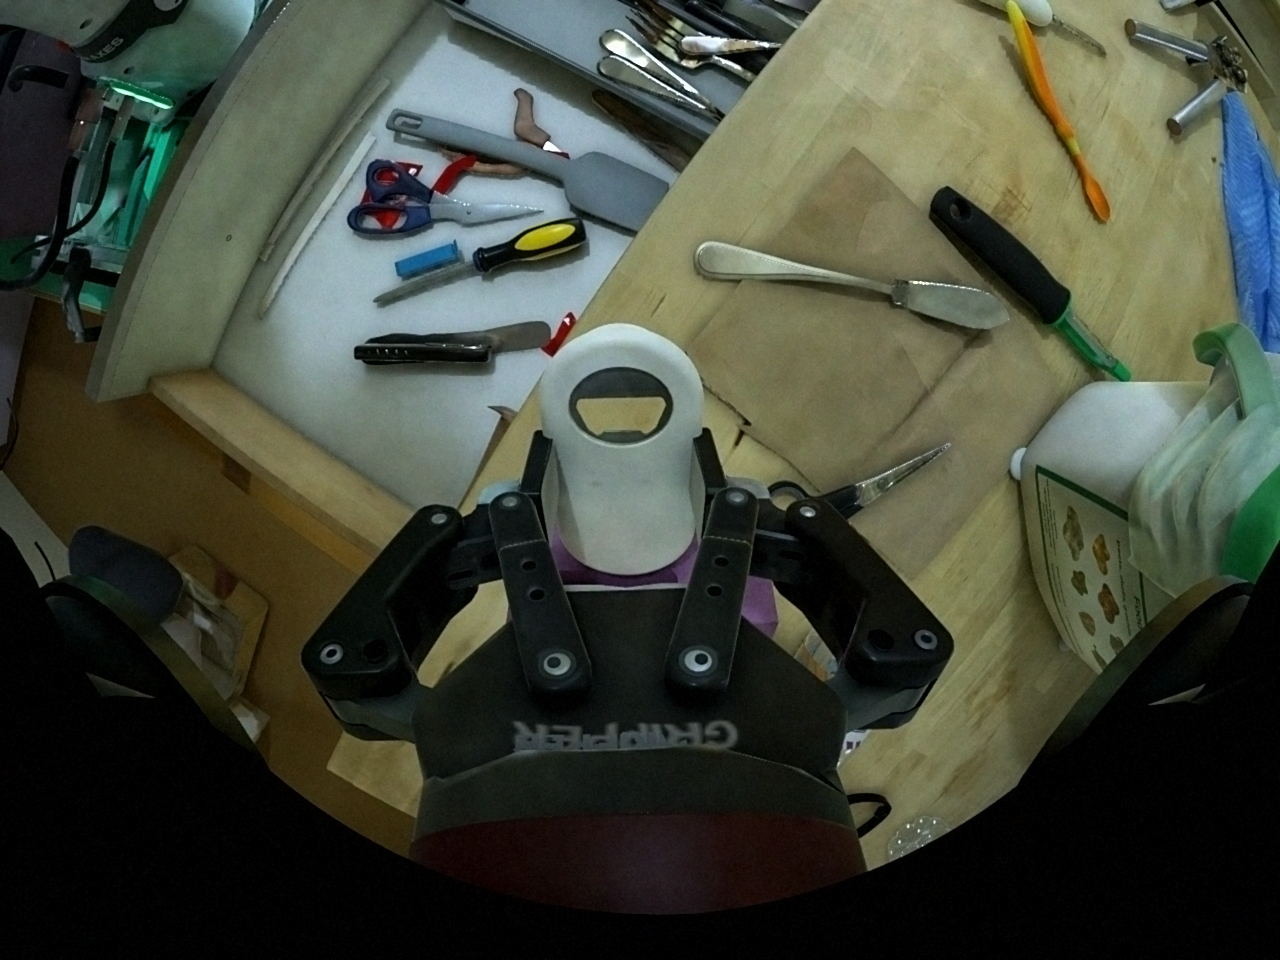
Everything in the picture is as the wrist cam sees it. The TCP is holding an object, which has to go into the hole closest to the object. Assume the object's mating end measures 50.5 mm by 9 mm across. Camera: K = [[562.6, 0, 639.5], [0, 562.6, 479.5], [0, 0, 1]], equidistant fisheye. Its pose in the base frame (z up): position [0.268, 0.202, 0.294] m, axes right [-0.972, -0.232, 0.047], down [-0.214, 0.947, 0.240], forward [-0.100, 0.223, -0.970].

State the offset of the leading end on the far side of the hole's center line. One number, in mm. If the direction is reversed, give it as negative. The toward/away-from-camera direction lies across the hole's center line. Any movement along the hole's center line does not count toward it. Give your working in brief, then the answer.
Leading end at (628, 570), hole at (611, 582)
Gap along the axis ≈ 0.4 mm
Pushed straight in, it lands at (628, 570)
Its miss has a component of 9.9 px further from the camera
Scale that way ≈ 2.09 px/mm
Offset = 9.9 / 2.09 = 4.7 mm
Answer: +4.7
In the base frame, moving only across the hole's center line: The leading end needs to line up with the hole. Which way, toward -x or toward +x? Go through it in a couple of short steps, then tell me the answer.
Move to the right ≈ -7.3 mm, along [-0.96, -0.29, -0.02]
Move further from the camera ≈ -4.7 mm, along [0.17, -0.51, -0.84]
x: -7.3 × -0.96 + -4.7 × 0.17 = 6.2 mm
Answer: +x
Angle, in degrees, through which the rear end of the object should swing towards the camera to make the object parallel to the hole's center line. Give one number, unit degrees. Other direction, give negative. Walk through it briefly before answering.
If it were straight, the object would be seen about 34° from end-on
It's seen about 39° from end-on
Its rear end leans 39 - 34 = 5° further from the camera, so its leading end points nearer to the camera
Answer: +5
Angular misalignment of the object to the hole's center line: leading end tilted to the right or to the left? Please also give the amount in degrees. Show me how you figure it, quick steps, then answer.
Leading end at (628, 570)
50 mm back along its center line: (624, 476)
If it were straight, that would be at (623, 485)
The difference has a component of 0.9 px to the right
At about 3.0 px/mm, that's 0.9 / 3.0 = 0.3 mm
Its rear end leans asin(0.3 / 50) = 0° that way
Answer: 0°
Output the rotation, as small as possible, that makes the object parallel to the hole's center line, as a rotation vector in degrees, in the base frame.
[-5, -1, 0]
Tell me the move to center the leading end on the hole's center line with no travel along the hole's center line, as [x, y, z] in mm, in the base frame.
[6.1, 4.5, 4.1]
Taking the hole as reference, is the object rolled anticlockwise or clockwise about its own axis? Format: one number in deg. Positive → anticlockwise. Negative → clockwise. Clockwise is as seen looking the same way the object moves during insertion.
0
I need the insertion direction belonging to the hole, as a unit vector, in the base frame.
[-0.23, 0.81, -0.54]
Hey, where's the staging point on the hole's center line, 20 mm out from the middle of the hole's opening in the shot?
(608, 552)
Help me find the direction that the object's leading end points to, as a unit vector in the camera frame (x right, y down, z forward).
[0.02, 0.74, 0.67]
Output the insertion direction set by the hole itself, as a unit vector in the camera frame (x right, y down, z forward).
[0.01, 0.69, 0.73]
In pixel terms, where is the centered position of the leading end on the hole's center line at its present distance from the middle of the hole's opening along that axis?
(611, 581)
